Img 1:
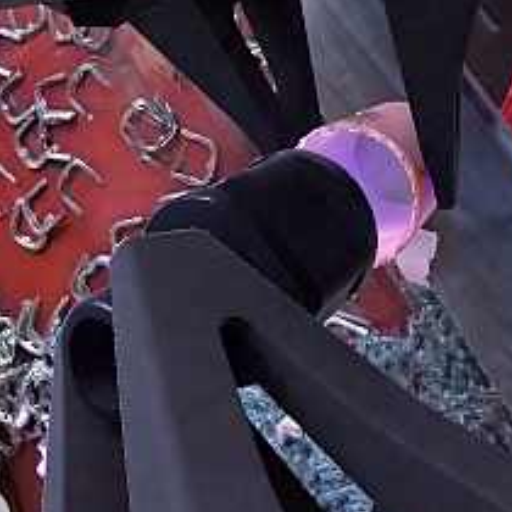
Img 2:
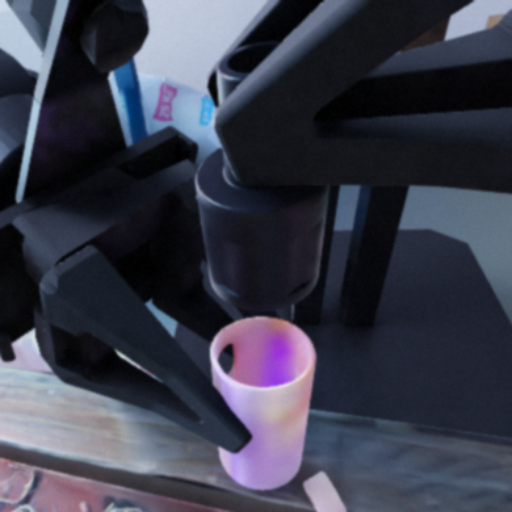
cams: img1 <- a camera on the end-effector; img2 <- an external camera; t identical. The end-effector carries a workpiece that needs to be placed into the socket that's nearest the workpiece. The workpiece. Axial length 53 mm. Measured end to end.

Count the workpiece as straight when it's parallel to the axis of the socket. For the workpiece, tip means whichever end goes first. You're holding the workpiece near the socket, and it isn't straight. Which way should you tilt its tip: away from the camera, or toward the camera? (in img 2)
toward
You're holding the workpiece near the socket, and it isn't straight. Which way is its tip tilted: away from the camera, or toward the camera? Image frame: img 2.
away
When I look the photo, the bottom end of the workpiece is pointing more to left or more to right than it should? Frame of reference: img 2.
right
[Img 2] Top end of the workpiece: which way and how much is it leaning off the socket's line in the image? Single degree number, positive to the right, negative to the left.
-2°
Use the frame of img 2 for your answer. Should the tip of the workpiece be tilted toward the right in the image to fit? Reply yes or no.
no
